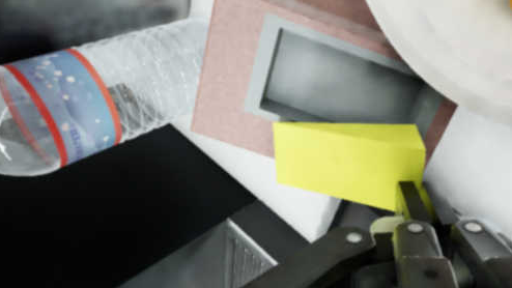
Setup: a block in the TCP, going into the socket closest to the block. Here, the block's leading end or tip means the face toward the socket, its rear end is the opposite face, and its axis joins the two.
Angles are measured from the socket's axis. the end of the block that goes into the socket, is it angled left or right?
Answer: left
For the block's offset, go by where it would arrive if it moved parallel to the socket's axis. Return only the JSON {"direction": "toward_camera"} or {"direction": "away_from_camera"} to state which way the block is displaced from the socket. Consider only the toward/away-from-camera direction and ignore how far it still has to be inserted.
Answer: {"direction": "away_from_camera"}
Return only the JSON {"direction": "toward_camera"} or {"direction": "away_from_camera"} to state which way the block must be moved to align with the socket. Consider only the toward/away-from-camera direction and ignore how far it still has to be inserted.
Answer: {"direction": "toward_camera"}
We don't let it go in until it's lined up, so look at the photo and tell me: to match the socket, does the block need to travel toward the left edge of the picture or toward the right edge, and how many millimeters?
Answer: Toward the left edge, 2.7 mm
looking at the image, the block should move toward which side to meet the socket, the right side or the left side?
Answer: the left side
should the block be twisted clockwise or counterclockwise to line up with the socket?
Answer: clockwise
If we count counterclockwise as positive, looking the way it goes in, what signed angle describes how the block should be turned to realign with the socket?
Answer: -18.0°
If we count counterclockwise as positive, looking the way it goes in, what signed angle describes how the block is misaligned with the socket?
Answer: 18.0°
